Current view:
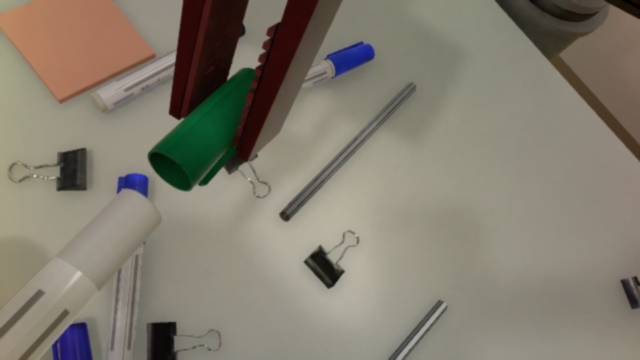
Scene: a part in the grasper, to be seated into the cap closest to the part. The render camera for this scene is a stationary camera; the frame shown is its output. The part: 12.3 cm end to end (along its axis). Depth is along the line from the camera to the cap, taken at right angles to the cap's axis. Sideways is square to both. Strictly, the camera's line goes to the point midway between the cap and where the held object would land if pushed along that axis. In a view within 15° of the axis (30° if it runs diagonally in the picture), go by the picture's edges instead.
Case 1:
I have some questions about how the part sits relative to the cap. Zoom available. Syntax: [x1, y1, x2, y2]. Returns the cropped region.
[0, 90, 270, 360]
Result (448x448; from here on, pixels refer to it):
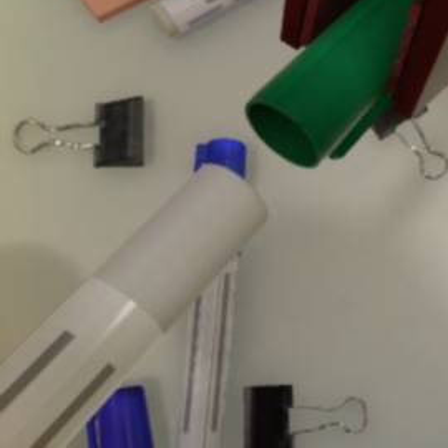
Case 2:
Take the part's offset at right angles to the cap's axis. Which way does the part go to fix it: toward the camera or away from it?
Away from the camera, 1.7 mm.
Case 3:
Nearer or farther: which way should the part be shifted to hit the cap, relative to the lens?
Farther
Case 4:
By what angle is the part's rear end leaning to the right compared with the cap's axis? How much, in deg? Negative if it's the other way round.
0
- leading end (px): (237, 191)
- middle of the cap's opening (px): (282, 135)
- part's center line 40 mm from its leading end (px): (34, 402)
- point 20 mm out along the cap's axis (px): (200, 219)
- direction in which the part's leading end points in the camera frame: [0.47, -0.67, 0.57]
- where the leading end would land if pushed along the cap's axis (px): (290, 136)
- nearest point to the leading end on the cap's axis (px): (229, 189)
